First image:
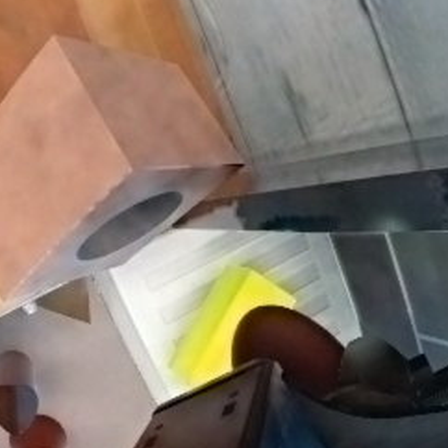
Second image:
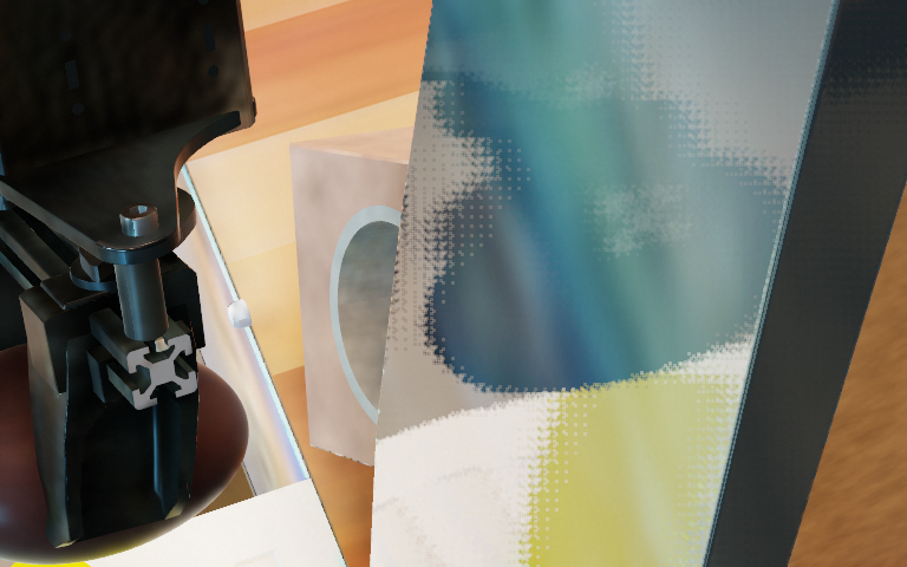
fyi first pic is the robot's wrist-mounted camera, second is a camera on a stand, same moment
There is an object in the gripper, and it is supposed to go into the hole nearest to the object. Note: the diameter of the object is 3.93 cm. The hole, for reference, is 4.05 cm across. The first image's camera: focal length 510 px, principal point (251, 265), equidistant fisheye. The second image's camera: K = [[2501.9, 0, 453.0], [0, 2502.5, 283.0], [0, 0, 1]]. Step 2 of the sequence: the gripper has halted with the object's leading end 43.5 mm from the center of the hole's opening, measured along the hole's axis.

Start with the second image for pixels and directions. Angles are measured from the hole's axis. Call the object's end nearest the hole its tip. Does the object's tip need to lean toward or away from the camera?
It needs to lean toward the camera.
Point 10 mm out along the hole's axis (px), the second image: (348, 331)
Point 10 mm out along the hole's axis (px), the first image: (145, 252)
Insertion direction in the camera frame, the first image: [-0.54, -0.84, 0.07]
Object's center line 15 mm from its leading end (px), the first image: (275, 349)
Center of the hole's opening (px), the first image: (130, 227)
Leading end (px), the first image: (250, 309)
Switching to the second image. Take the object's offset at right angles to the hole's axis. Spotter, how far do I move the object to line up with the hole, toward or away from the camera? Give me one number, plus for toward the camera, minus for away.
-13 mm
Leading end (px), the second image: (240, 423)
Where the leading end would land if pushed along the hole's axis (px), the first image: (178, 197)
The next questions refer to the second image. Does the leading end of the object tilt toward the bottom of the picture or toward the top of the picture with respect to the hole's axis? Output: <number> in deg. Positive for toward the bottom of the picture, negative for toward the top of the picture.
2
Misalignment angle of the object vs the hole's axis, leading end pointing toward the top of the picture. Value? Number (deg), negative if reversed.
-2
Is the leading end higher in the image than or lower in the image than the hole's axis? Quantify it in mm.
Lower, 13 mm
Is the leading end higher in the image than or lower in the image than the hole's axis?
Lower
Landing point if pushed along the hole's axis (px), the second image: (439, 383)
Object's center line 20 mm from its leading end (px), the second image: (143, 438)
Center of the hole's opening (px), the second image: (391, 323)
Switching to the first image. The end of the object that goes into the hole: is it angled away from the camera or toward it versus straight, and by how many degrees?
Away from the camera, 3°
